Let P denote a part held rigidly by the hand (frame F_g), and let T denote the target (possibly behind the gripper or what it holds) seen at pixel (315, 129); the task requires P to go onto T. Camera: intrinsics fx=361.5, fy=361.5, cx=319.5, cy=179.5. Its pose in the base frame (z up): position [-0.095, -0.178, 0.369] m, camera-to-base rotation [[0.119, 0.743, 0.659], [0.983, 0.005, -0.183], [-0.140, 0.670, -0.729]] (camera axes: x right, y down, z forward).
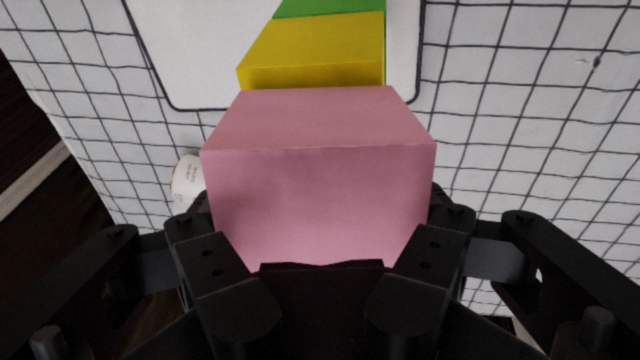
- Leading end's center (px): [318, 156]
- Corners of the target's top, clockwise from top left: [233, 68], [383, 60], [384, 179], [265, 179]
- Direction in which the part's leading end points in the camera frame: [-0.02, -0.47, 0.88]
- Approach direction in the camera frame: [0.14, -0.67, 0.73]
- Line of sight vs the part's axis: 24.6°
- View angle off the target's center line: 35.5°
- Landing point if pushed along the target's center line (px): [322, 138]

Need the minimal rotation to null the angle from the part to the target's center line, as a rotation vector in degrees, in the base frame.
[11, 13, 0]

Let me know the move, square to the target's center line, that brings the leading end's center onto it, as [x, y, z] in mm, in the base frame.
[-6.0, -3.2, 0.0]

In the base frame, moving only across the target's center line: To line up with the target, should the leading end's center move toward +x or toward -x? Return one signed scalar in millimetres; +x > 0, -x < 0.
-6

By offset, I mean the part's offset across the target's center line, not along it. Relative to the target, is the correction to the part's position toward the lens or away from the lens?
Toward the lens

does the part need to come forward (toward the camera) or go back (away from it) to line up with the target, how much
forward, 5 mm

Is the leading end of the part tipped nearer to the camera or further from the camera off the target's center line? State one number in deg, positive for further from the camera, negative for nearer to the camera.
15.8

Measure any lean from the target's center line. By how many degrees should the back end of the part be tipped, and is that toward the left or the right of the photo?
5.8°, toward the left.

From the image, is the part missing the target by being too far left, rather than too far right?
No

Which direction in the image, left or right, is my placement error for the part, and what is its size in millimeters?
Right, 5 mm

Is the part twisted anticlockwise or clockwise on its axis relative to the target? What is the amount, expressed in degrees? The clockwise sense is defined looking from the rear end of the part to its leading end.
Clockwise, 4.3°

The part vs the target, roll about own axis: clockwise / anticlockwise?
Clockwise
